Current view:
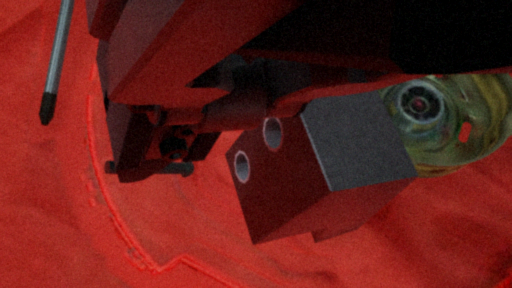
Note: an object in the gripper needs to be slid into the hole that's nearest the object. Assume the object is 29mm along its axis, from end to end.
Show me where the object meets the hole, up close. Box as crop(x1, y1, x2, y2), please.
crop(130, 80, 260, 210)
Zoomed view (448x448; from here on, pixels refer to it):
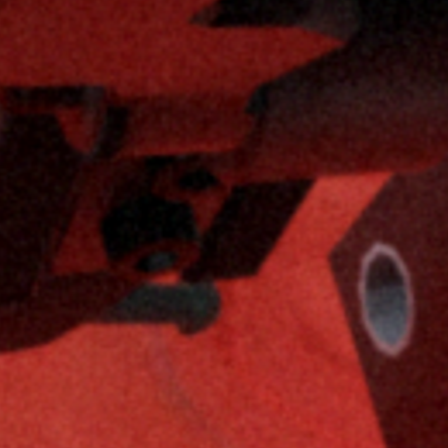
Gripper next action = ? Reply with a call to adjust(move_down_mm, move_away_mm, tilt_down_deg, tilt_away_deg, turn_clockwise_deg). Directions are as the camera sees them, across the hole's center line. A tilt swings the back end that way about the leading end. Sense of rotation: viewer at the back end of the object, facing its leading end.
adjust(1.6, -0.4, 6, 13, 0)
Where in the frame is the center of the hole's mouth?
(385, 299)
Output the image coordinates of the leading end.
(209, 304)
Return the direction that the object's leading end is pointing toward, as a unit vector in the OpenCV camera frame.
[0.73, 0.05, 0.68]
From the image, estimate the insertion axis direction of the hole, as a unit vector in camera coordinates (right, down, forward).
[0.86, -0.08, 0.51]
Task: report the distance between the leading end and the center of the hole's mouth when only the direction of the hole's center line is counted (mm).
19 mm
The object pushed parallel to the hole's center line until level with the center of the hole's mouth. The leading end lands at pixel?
(382, 284)
